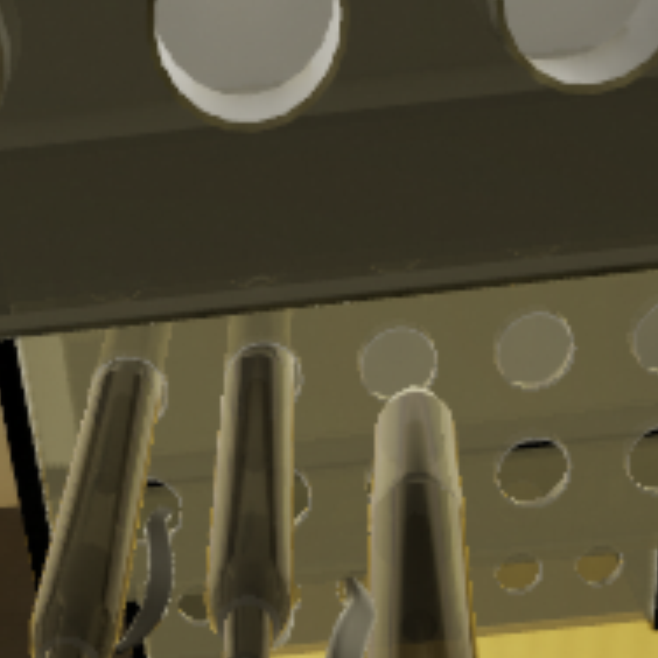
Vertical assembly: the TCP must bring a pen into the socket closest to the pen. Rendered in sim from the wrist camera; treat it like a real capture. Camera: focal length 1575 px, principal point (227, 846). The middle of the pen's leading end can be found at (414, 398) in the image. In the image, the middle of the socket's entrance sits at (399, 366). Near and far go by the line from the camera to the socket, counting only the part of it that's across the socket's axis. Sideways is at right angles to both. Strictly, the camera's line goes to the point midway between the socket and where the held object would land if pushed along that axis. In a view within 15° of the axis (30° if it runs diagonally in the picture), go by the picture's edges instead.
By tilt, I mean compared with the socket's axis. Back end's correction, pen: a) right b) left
a
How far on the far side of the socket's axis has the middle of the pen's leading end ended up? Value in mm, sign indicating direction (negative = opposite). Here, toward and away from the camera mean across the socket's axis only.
-1
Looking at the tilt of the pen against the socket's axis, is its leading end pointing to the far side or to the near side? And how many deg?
7° to the far side
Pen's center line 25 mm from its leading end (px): (415, 449)
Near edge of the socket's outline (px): (387, 332)
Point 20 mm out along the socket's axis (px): (415, 413)
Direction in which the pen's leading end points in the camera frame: [0.10, -0.51, 0.86]
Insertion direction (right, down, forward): [-0.02, -0.57, 0.82]
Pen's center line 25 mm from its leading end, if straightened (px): (437, 464)
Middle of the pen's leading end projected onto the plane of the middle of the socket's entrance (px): (401, 361)
